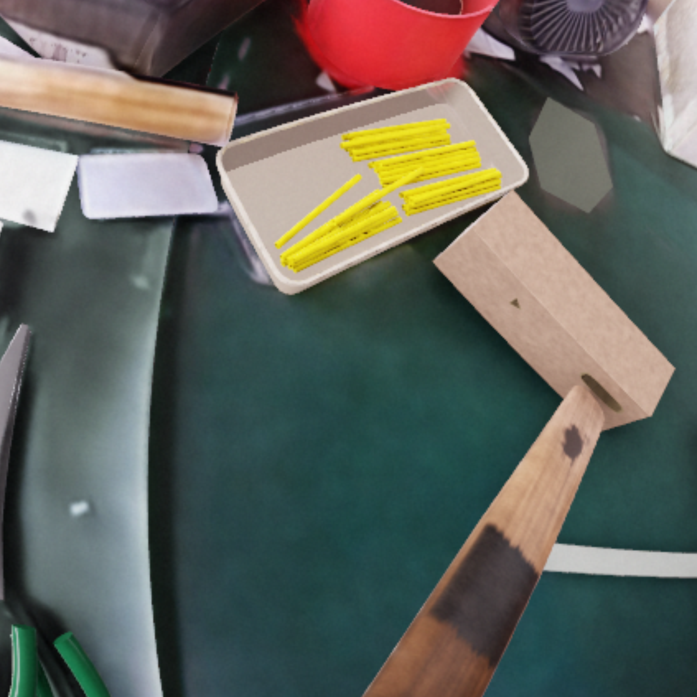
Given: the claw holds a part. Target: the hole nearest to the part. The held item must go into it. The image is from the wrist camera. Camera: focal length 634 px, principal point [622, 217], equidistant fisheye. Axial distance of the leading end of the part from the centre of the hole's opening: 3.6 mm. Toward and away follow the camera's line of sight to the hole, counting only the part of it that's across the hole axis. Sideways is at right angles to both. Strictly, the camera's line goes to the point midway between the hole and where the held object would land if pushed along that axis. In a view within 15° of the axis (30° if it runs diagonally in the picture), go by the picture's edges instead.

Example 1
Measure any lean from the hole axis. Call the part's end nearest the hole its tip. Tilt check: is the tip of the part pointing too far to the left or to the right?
left

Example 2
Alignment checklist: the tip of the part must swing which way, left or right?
right

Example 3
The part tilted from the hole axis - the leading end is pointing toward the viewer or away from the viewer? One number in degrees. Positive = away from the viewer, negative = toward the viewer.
+23

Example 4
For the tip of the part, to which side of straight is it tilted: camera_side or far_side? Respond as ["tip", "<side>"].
["tip", "far_side"]

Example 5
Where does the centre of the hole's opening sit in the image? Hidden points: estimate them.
[601, 393]

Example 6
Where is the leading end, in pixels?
[592, 398]

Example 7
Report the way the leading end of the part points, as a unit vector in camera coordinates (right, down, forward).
[0.21, -0.22, 0.95]

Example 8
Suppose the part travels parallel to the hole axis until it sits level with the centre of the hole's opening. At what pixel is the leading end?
[595, 392]
